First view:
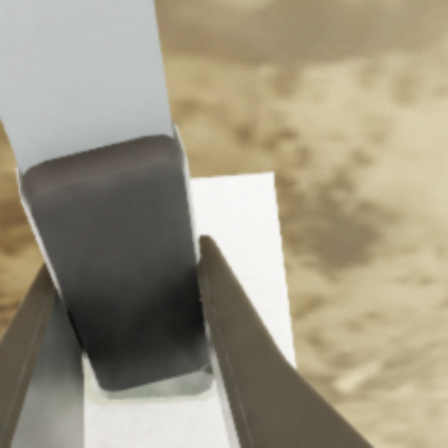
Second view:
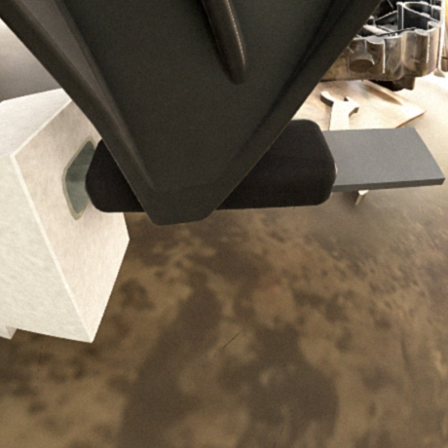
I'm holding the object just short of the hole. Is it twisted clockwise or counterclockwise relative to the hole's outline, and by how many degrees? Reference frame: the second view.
Counterclockwise, 12 degrees.
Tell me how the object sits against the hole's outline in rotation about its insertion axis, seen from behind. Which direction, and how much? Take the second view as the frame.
Counterclockwise, 12 degrees
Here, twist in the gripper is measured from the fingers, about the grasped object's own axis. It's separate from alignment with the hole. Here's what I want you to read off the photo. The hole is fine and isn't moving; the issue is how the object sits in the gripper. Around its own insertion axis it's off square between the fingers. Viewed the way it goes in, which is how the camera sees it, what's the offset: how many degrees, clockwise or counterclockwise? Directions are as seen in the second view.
7 degrees counterclockwise
